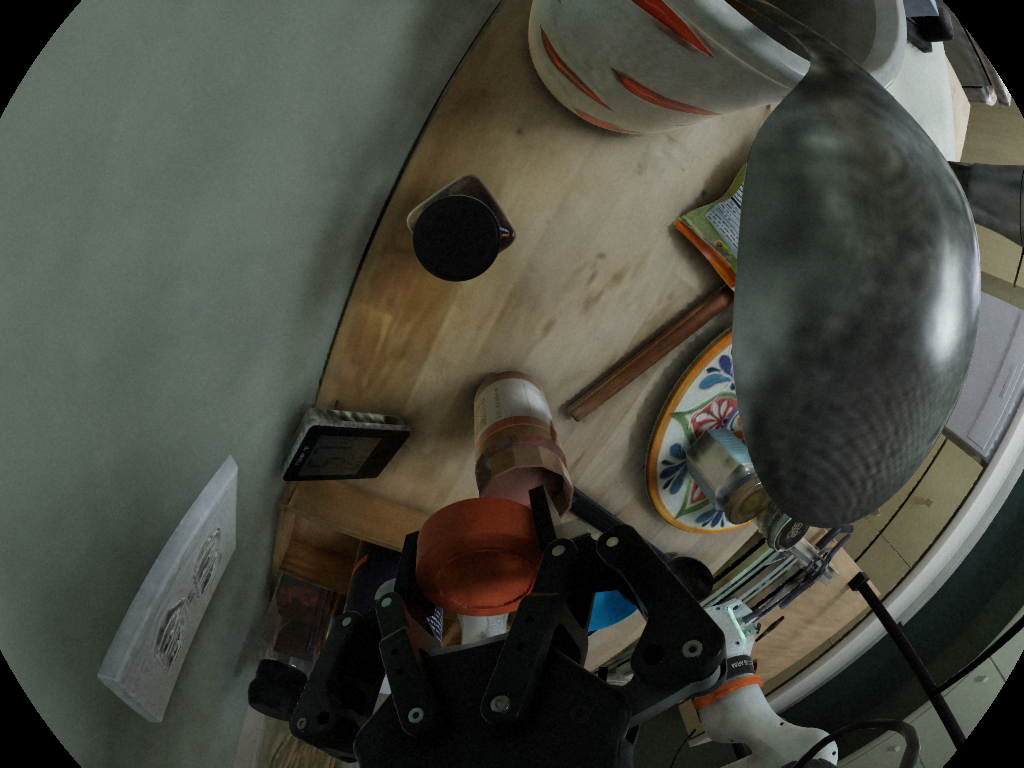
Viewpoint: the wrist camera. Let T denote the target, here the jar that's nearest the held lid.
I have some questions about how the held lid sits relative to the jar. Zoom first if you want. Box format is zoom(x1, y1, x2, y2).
zoom(320, 350, 620, 650)
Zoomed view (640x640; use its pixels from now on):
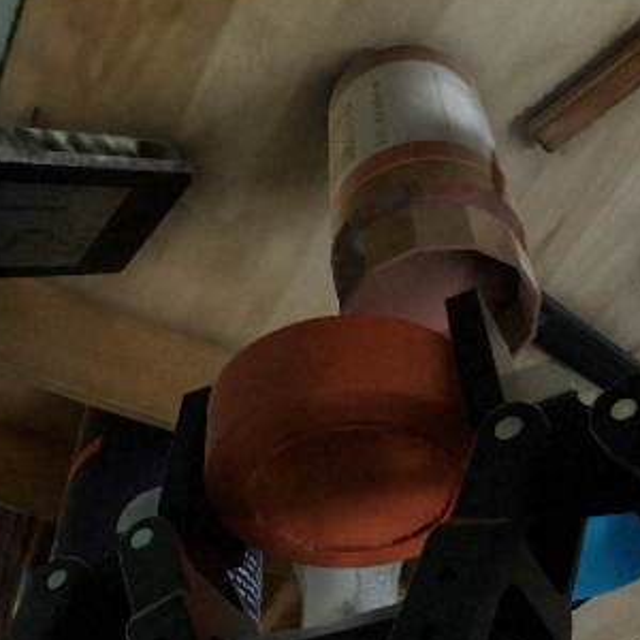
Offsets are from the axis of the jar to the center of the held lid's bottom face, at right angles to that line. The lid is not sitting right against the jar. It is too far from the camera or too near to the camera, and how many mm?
Too near to the camera, by 12 mm.
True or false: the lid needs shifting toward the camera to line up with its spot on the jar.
False
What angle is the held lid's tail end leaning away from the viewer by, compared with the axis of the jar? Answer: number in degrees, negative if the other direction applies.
-3
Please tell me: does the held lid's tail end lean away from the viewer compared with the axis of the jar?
No
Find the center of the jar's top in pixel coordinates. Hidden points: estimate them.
(441, 323)
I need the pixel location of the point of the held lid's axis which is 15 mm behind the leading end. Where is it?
(353, 473)
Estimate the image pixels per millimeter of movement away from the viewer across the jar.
2.9
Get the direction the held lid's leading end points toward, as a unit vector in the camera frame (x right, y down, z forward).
[-0.11, -0.39, 0.92]
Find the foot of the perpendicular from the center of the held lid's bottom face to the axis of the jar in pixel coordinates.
(462, 442)
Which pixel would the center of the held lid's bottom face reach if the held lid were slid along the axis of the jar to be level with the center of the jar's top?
(342, 297)
